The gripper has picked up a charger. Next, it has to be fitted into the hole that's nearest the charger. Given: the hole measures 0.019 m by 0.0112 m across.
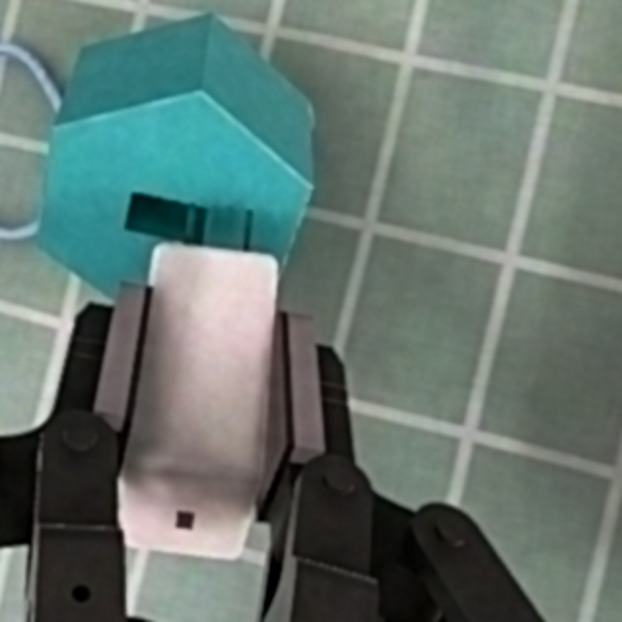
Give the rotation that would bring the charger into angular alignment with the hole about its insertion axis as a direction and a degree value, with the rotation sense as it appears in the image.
clockwise 8 deg
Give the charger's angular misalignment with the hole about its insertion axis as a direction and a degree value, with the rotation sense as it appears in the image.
anticlockwise 8 deg
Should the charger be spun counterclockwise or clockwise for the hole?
Clockwise
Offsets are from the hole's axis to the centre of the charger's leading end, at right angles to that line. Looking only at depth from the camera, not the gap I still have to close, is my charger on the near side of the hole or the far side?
It's on the near side.
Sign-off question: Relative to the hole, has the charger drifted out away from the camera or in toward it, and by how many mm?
In toward the camera, 4.8 mm
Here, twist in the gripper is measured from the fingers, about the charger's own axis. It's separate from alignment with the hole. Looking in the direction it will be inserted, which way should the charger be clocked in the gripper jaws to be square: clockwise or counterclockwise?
Clockwise
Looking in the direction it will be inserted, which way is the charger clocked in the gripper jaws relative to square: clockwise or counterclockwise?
Counterclockwise
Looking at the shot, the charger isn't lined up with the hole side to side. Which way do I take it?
Left
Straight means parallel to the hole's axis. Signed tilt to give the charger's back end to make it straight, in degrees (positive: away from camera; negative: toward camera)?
-14°
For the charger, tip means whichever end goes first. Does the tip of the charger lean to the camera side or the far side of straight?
It leans to the camera side, by 14°.
